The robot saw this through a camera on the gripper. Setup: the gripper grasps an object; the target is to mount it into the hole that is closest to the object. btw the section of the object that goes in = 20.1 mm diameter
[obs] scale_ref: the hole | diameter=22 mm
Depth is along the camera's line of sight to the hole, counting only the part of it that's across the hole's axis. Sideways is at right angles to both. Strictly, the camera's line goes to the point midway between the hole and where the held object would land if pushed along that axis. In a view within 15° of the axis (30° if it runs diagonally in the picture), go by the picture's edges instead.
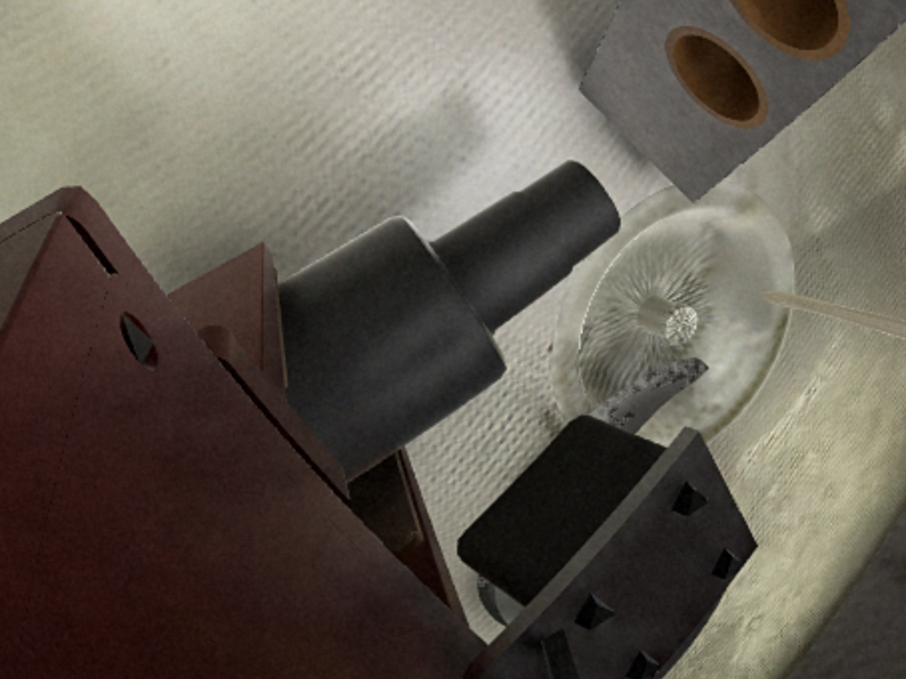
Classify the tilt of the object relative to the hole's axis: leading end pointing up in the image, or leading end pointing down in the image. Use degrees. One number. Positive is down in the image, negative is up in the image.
8

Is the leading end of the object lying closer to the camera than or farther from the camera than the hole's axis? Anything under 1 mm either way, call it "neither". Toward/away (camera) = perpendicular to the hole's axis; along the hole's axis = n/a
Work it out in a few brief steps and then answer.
Leading end at (595, 193), hole at (715, 78)
Gap along the axis ≈ 31.7 mm
Pushed straight in, it lands at (698, 90)
Its miss has a component of 20.0 px farther from the camera
Scale that way ≈ 2.37 px/mm
Offset = 20.0 / 2.37 = 8.4 mm
Answer: farther

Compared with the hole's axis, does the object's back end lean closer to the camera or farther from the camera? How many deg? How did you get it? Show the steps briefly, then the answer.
If it were straight, the object would be seen about 72° from end-on
It's seen about 76° from end-on
Its back end leans 76 - 72 = 4° farther from the camera, so its leading end points closer to the camera
Answer: farther, 4°

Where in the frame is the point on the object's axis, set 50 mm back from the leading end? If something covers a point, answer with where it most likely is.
(378, 341)

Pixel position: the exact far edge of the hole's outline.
(697, 97)
